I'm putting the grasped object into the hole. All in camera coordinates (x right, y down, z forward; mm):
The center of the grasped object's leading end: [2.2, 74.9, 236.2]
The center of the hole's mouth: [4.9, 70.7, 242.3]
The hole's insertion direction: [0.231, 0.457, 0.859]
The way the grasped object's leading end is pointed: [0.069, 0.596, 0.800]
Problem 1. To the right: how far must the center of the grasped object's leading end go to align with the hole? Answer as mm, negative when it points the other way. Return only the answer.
1.9
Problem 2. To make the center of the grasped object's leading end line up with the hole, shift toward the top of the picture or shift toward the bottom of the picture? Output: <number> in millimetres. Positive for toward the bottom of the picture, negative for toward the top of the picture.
-6.6
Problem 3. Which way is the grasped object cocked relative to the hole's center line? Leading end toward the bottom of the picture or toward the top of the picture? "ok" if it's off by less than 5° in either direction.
down
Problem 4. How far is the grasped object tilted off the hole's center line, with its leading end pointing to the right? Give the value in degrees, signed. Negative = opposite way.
-9
